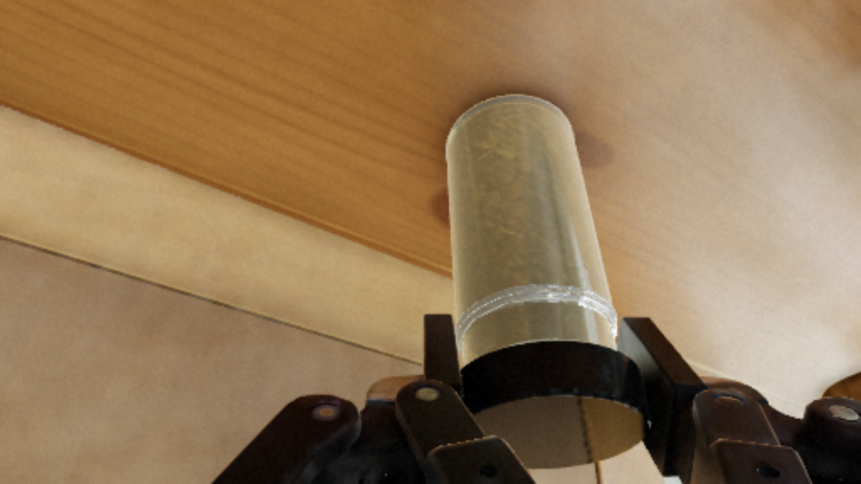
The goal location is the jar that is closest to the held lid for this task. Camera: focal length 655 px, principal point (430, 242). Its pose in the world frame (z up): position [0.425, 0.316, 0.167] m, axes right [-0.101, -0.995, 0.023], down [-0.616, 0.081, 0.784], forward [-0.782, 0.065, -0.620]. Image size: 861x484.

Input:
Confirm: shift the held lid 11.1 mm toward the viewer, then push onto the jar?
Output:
No. That move goes the wrong way. Shift the held lid 11.1 mm away from the viewer. Then guide it straight on.

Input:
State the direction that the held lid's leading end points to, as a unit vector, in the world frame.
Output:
[0.00, -0.02, -1.00]

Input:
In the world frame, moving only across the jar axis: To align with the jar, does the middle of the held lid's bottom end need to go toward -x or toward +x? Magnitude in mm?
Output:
11.1 mm -x

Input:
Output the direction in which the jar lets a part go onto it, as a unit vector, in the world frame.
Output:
[0.00, 0.00, -1.00]

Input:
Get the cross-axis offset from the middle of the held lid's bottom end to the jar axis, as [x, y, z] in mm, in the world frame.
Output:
[-11.1, -0.7, 0.0]

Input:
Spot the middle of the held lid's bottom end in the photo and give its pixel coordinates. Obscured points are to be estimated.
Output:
(544, 386)

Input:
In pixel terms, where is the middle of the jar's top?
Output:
(541, 377)

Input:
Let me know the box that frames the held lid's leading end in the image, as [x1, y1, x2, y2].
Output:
[450, 340, 640, 423]

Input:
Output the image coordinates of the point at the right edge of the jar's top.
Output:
(621, 368)

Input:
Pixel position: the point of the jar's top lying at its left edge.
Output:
(464, 385)

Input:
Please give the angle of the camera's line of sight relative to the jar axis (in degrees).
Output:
64

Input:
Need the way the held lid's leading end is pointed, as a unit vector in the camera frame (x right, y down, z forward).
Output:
[0.00, -0.79, 0.62]

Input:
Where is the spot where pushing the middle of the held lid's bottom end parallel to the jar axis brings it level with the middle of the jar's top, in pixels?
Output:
(540, 357)
